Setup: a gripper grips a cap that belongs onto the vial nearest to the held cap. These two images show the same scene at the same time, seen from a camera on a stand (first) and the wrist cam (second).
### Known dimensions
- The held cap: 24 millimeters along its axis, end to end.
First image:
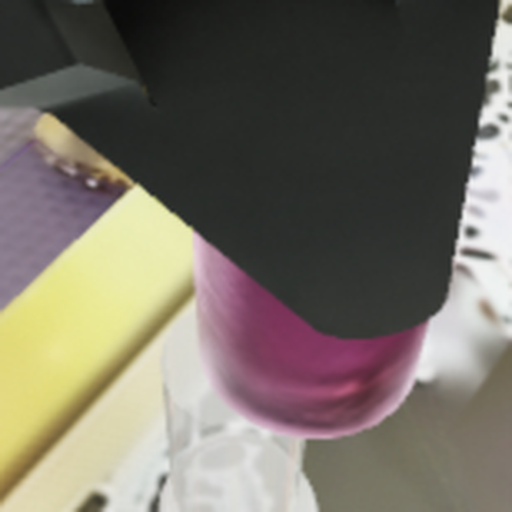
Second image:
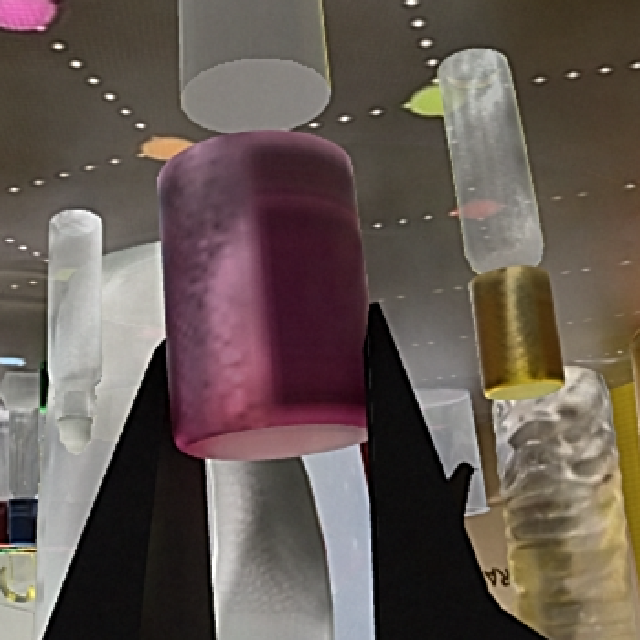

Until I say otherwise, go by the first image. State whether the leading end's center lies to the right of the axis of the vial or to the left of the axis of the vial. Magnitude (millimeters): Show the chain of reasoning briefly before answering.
Leading end at (306, 343), vial at (236, 361)
Gap along the axis ≈ 4.5 mm
Pushed straight on, it lands at (303, 374)
Its miss has a component of 67.6 px to the right
Scale that way ≈ 12.45 px/mm
Offset = 67.6 / 12.45 = 5.4 mm
=> 5.4 mm right
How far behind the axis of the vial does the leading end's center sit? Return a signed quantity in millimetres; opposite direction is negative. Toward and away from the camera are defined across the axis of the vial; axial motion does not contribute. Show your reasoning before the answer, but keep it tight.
The first image: leading end at (306, 343), vial at (236, 361)
The second image: leading end at (254, 175), vial at (255, 99)
Let g be the gap along the axis, d the offset away from the first image's camera, and s the offset to the right in the first image
s ≈ 5.4 mm
In the first image it looks 1.5 mm out along the axis: 0.54 g + 0.84 d - 0.05 s = 1.5
In the second image it looks 6.7 mm out along the axis: 0.86 g - 0.03 d + 0.51 s = 6.7
Solving: g = 4.6 mm, d = -0.8 mm
=> -0.8
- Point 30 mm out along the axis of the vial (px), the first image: (241, 83)
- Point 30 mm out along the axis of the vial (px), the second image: (278, 458)
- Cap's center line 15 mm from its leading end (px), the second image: (270, 341)
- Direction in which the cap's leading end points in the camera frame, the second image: [-0.09, -0.96, 0.27]
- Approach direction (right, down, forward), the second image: [-0.06, -0.96, 0.27]
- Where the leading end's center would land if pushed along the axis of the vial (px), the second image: (252, 130)
